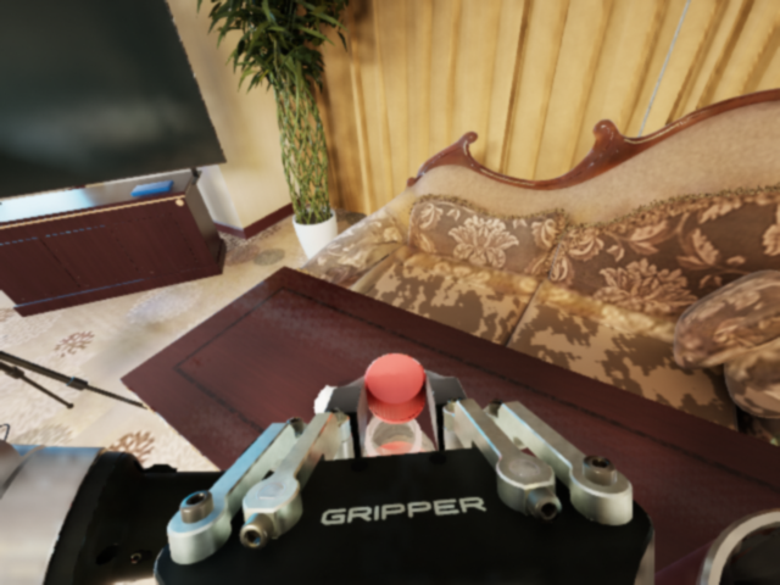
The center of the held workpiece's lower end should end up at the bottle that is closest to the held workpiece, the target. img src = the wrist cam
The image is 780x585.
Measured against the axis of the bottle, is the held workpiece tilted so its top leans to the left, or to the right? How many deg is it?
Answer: 1° right

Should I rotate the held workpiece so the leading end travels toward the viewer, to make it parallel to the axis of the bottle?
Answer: yes

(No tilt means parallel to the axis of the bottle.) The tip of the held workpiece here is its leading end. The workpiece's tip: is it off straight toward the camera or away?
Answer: Away, by 5°.

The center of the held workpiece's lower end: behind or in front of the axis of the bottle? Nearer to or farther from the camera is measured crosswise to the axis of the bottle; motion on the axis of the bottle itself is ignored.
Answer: behind

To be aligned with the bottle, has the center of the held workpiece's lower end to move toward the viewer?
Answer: yes

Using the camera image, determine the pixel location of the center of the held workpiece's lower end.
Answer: (396, 395)

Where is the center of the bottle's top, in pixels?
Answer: (393, 436)

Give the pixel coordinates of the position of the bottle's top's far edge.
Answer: (390, 410)

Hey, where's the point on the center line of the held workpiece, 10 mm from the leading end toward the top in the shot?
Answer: (395, 385)

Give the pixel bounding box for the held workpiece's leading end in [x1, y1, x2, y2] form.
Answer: [366, 370, 425, 424]

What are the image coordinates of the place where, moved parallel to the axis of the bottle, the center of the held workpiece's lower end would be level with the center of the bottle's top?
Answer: (399, 426)

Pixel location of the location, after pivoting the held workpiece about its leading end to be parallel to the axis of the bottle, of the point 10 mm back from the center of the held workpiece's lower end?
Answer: (395, 383)
